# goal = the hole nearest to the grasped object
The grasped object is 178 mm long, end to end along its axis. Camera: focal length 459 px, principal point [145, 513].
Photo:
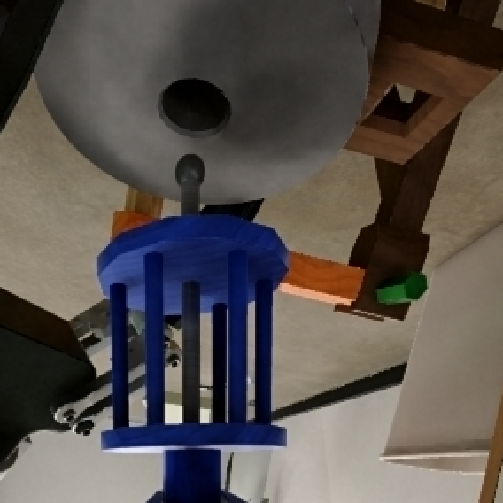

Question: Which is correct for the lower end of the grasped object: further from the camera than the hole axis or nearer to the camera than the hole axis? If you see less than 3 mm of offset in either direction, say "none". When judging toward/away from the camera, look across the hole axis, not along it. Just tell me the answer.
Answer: further
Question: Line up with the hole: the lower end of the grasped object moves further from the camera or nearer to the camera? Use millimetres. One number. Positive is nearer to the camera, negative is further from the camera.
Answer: 4.1
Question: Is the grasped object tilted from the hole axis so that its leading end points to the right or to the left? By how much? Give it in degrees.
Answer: left, 10°
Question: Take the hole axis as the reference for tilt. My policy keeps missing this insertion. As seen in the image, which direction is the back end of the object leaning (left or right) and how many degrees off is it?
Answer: Right, 10 degrees
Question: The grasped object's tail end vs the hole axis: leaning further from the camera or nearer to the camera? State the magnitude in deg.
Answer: 0°
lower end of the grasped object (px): [189, 156]
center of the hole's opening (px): [194, 110]
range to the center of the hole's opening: 15.4 cm
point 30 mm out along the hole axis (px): [174, 234]
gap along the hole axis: 8.2 mm
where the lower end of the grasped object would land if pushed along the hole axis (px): [195, 123]
